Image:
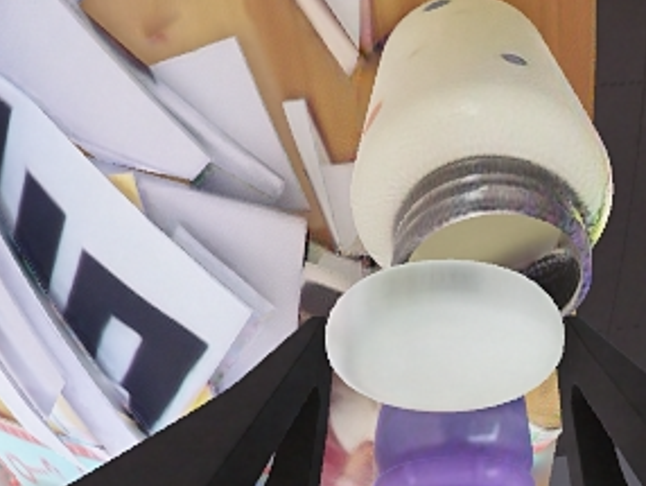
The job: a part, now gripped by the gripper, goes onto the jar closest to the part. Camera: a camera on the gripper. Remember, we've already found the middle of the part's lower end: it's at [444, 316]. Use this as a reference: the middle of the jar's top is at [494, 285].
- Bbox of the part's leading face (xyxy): [340, 253, 547, 361]
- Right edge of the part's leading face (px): [547, 309]
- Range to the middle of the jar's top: 12.3 cm
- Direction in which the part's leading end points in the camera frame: [0.00, -0.70, 0.72]
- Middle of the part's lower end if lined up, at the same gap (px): [498, 316]
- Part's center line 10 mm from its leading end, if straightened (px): [445, 352]
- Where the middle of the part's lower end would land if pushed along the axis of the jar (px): [443, 285]

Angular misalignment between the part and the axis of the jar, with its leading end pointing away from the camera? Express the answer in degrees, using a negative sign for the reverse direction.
-10.1

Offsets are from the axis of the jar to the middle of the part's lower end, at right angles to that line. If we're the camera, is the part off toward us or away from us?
toward us
